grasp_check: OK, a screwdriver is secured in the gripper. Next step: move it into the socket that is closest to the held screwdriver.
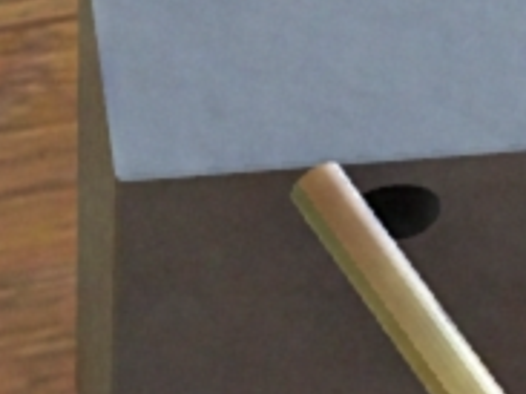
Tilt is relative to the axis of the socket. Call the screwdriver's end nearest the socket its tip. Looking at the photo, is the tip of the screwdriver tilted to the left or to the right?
To the left.

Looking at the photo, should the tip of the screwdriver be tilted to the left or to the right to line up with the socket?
To the right.

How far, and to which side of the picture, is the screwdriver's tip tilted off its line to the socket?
19° to the left

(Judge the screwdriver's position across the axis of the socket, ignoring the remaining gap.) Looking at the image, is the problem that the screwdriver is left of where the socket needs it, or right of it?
It's left of it.

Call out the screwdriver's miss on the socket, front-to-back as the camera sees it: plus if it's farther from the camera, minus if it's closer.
-10 mm

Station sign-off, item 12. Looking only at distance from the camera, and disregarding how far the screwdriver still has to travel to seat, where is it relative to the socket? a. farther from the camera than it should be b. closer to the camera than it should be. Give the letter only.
b

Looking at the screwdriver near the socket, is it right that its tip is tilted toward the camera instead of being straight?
Yes

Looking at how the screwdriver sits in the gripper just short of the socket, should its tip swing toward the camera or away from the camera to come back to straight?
Its tip should swing 12° away from the camera.

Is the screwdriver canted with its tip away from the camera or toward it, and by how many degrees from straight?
Tip toward the camera, 12°
